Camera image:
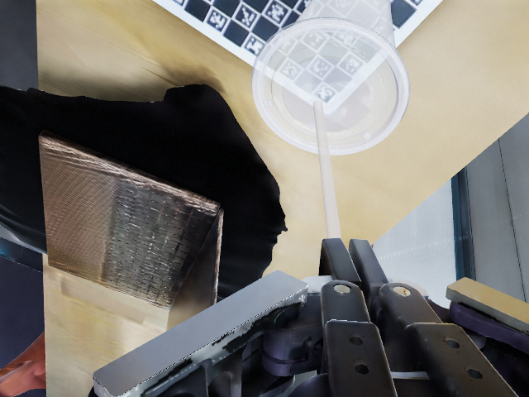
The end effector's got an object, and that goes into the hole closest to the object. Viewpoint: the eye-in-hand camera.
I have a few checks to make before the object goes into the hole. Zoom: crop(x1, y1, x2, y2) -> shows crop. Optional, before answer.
crop(270, 70, 370, 170)
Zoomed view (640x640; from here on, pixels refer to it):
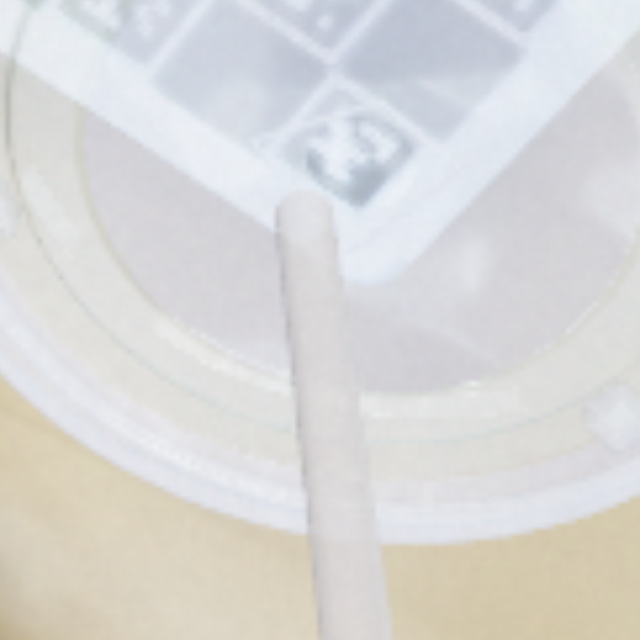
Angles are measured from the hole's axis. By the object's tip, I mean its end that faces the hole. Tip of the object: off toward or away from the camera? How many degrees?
Away, 9°
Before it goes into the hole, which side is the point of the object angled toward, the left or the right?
It's angled toward the left.
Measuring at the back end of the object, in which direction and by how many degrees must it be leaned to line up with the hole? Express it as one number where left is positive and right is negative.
+11°
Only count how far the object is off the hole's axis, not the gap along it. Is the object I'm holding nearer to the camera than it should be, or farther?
It's farther than it should be.
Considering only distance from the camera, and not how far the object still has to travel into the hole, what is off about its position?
It is too far from the camera
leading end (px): [303, 215]
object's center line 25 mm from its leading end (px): [320, 348]
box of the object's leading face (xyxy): [273, 188, 334, 242]
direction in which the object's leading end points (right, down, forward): [0.03, -0.66, 0.75]
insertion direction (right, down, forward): [0.23, -0.73, 0.64]
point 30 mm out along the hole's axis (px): [302, 363]
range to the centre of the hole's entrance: 29.2 cm
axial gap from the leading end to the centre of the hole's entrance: 6 mm
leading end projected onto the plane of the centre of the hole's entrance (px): [313, 177]
